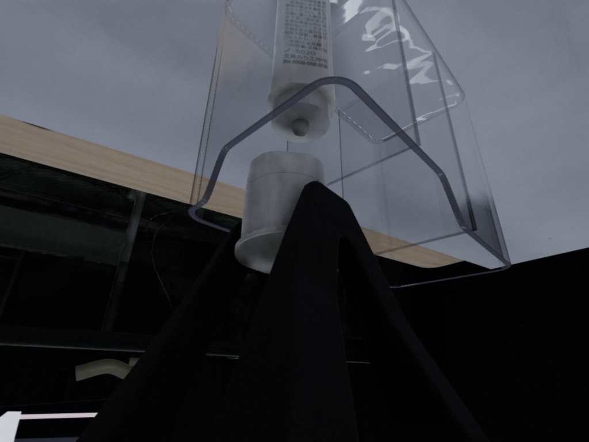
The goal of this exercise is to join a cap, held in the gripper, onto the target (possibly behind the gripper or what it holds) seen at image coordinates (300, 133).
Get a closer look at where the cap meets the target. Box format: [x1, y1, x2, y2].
[230, 100, 380, 250]
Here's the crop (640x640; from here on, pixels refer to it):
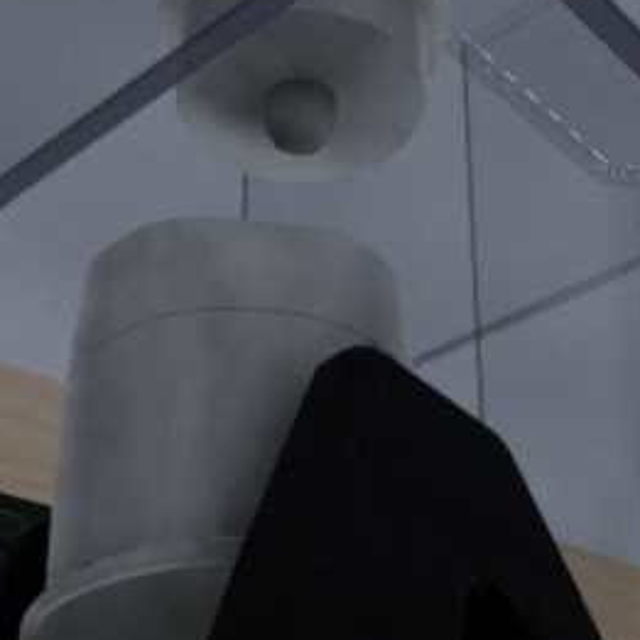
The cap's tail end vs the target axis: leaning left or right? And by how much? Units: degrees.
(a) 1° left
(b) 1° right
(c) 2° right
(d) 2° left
c
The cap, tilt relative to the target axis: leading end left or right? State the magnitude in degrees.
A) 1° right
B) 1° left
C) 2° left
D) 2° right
C
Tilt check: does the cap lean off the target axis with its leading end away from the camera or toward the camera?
away
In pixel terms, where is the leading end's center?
(238, 328)
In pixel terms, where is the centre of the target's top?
(299, 143)
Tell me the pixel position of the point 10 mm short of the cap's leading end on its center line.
(238, 447)
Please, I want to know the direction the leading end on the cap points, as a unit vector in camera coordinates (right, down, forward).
[-0.02, -0.86, 0.51]
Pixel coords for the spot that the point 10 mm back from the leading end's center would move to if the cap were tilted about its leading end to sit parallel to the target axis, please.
(234, 454)
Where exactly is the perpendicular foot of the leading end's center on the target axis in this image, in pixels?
(297, 326)
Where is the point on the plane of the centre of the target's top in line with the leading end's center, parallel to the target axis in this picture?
(244, 146)
